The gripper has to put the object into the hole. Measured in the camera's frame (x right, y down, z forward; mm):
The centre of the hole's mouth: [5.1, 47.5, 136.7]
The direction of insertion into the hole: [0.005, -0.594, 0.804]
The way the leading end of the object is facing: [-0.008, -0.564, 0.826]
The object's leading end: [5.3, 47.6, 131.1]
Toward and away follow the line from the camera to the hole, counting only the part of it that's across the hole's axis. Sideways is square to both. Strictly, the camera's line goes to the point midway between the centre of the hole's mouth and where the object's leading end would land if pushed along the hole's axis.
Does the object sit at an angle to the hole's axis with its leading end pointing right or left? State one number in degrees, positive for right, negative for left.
-1

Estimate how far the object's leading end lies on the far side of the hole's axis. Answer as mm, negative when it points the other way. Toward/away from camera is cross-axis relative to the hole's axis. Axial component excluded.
-3.3

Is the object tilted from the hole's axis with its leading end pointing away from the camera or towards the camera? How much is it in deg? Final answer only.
away, 2°
